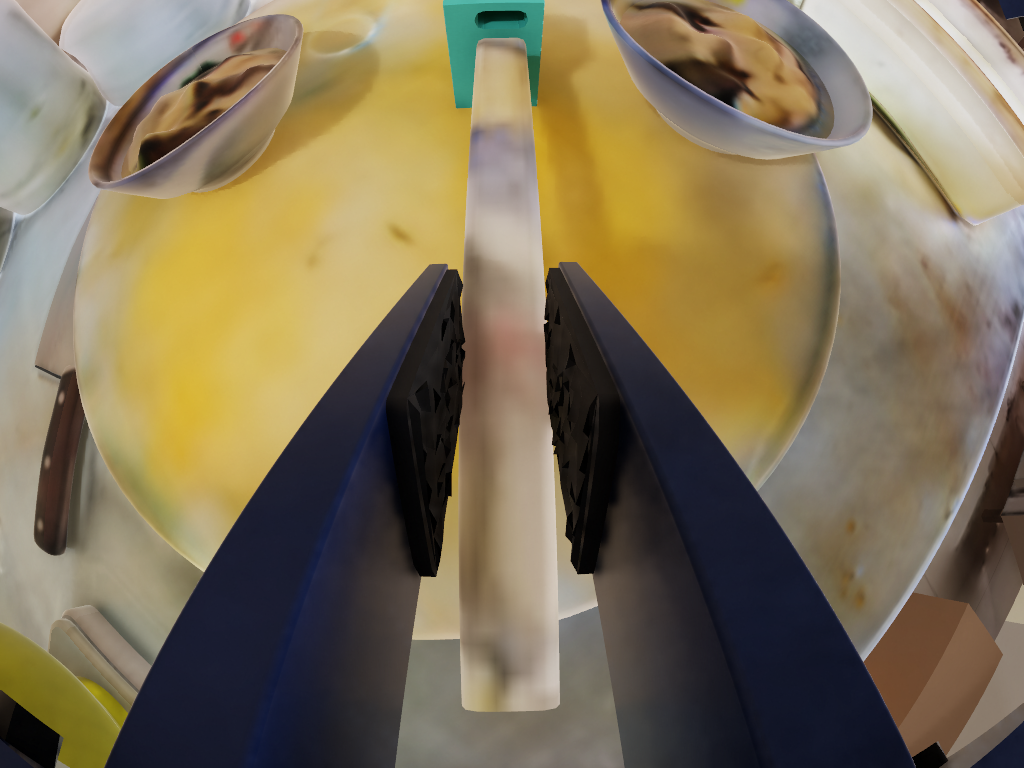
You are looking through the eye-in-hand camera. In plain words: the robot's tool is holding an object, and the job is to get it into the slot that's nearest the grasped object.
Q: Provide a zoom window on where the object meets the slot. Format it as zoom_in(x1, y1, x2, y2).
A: zoom_in(390, 0, 640, 250)
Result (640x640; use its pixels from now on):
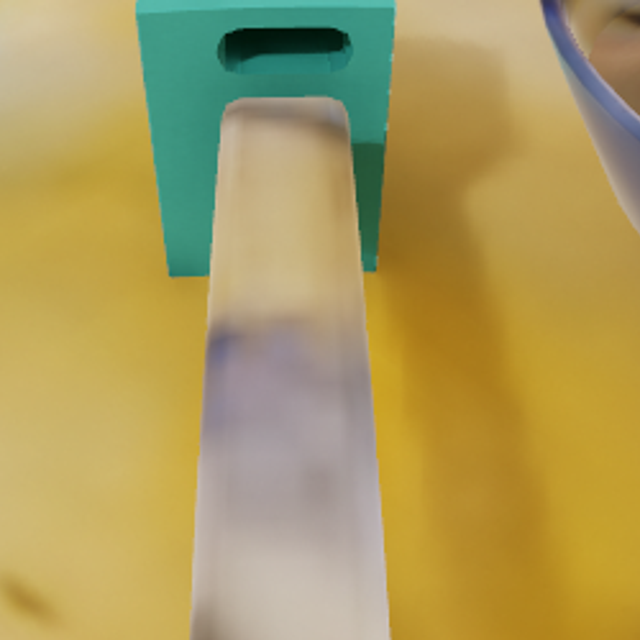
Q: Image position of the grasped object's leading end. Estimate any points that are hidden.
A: (285,116)
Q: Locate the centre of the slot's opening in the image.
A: (284,50)
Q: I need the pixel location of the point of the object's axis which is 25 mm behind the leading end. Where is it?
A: (285,201)
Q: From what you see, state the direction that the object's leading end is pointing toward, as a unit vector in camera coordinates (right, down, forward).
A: [-0.02, -0.94, 0.34]
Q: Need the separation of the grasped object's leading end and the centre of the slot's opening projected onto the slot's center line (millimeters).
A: 14.6
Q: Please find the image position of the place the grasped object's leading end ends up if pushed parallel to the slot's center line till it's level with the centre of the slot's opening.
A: (283,64)
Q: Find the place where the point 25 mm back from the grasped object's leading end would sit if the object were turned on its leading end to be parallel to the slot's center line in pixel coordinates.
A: (288,221)
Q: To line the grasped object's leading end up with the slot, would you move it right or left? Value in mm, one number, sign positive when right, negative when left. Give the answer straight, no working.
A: 0.3
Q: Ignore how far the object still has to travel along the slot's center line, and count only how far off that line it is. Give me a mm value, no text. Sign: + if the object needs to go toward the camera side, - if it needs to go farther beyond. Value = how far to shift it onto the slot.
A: 2.8
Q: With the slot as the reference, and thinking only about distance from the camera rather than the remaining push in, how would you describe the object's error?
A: Further from the camera than the target
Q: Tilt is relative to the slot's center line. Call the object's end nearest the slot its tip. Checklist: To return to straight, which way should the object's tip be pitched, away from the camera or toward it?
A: The tip should be pitched 8° toward the camera.
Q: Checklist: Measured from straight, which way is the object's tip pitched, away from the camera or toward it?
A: The tip is pitched 8° away from the camera.
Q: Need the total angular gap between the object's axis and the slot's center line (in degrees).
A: 8
